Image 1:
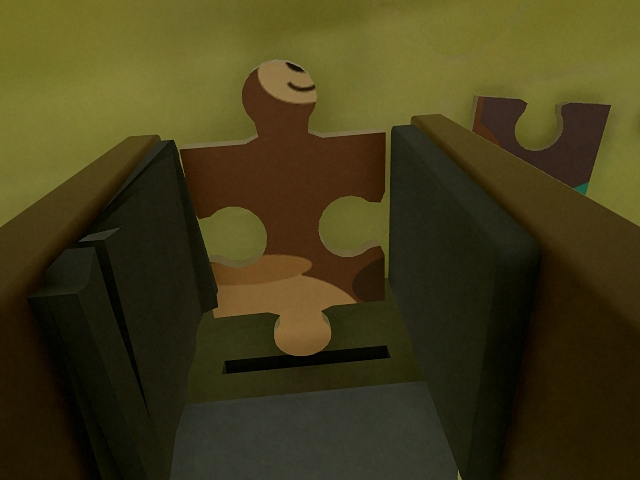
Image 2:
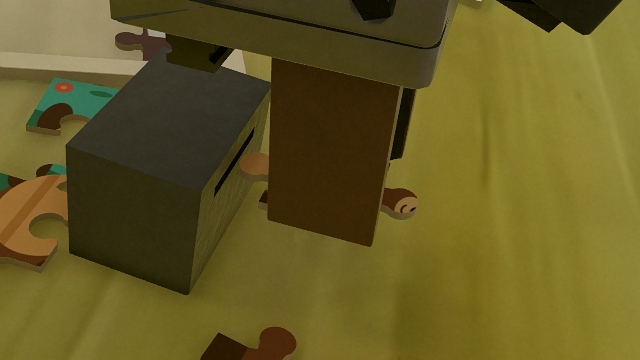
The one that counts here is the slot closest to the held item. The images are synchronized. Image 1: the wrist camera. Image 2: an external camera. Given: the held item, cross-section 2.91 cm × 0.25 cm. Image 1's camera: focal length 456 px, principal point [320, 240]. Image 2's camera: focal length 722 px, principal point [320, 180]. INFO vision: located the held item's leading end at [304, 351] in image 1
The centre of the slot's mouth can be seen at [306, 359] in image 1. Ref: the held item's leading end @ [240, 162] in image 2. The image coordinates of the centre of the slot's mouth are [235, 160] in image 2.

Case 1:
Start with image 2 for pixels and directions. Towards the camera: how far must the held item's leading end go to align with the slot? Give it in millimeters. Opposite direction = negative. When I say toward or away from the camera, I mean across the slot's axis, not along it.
0

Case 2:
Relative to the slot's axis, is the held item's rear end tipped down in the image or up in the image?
up

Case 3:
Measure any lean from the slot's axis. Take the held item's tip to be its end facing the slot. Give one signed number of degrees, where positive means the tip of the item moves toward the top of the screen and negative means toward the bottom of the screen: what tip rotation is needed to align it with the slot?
4

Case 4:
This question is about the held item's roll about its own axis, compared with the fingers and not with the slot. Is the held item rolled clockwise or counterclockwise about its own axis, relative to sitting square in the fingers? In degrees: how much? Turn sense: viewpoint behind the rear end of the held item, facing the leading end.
1 deg counterclockwise

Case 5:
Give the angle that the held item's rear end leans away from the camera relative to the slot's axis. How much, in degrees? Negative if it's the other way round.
-4

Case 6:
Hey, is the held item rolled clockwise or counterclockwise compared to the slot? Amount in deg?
1 deg counterclockwise

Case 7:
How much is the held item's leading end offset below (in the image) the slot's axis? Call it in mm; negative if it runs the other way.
0

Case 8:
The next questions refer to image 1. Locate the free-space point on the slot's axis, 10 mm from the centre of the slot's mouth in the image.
[301, 312]

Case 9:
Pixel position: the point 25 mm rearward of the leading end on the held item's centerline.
[292, 229]

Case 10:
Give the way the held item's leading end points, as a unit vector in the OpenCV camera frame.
[0.06, 0.88, 0.46]

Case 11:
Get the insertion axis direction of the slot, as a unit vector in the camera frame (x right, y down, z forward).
[0.07, 0.93, 0.37]

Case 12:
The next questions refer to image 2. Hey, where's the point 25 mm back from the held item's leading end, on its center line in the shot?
[327, 185]

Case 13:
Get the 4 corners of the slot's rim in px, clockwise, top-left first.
[254, 125], [253, 136], [213, 198], [214, 187]

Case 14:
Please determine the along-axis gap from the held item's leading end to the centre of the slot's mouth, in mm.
2

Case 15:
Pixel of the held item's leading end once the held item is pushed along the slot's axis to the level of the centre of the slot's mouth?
[235, 161]

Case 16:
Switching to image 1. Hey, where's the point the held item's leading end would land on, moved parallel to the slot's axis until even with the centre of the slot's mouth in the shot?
[305, 358]

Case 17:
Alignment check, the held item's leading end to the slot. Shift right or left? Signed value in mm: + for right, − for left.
0
